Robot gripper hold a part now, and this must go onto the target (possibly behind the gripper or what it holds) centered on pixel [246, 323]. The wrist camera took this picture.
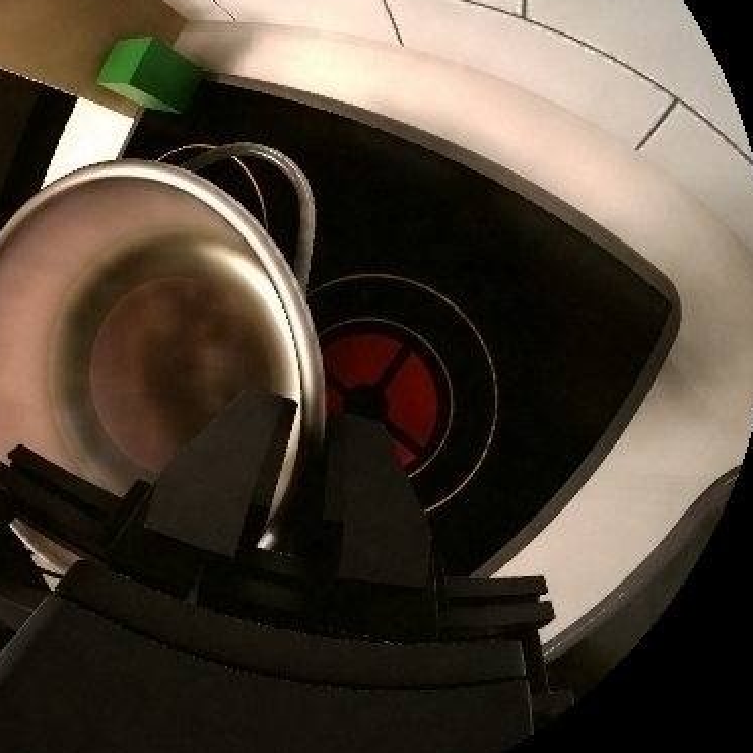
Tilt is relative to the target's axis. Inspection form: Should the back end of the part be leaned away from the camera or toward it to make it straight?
The back end should be leaned 18° away from the camera.
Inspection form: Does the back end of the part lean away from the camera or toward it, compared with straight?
The back end leans 18° toward the camera.
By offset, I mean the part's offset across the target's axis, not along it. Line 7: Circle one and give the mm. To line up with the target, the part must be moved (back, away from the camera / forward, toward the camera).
Forward, toward the camera, 19.3 mm
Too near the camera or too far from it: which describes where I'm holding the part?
Too far from it.
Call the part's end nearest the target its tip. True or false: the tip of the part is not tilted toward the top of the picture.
True
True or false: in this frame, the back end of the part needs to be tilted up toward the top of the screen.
False
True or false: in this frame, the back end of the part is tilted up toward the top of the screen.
True
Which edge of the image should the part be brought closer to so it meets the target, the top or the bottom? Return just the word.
top
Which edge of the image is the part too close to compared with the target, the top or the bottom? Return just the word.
bottom
